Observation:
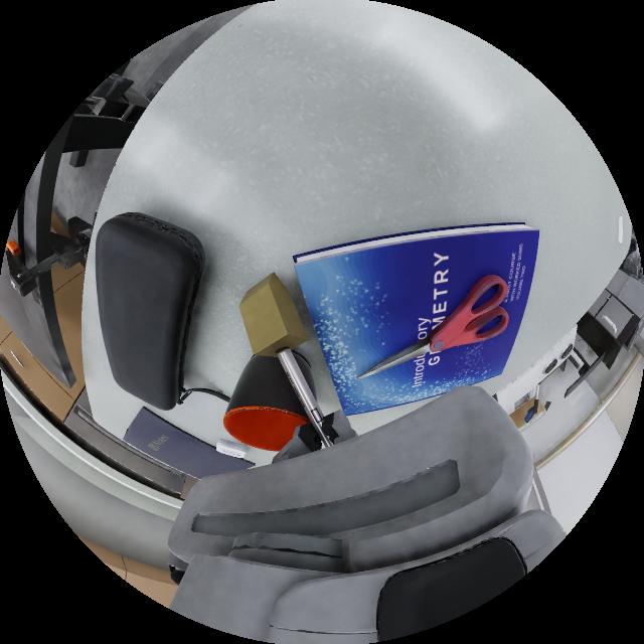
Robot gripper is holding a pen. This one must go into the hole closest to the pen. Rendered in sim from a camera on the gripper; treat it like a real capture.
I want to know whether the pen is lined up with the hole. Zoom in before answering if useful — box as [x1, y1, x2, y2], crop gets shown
[230, 310, 340, 420]
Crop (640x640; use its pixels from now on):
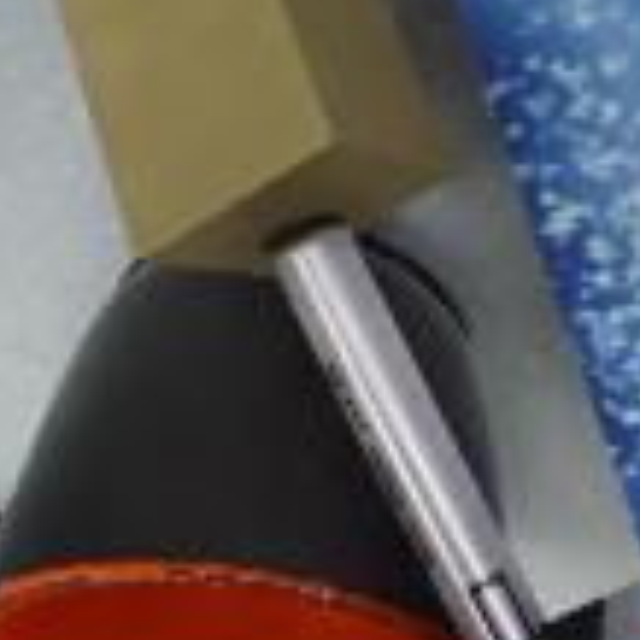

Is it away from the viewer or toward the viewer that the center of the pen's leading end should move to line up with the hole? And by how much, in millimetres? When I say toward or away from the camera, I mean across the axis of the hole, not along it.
Hard to tell from this view: somewhere between 1.0 mm toward and 11.0 mm away. A closer look or another angle would help.

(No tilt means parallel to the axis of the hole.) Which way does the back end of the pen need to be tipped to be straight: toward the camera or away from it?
The back end needs to be tipped toward the camera.

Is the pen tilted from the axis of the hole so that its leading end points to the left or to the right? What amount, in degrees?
5° left
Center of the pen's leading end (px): [308, 241]
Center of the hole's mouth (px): [301, 234]
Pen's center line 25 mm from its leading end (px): [393, 414]
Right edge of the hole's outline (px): [344, 218]
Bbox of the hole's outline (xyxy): [259, 213, 344, 254]
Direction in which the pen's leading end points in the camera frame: [-0.45, -0.87, 0.18]
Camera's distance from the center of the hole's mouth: 17.7 cm
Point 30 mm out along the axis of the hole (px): [383, 441]
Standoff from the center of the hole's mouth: 2.8 mm
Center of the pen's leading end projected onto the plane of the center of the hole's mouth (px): [301, 222]
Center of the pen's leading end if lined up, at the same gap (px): [308, 252]
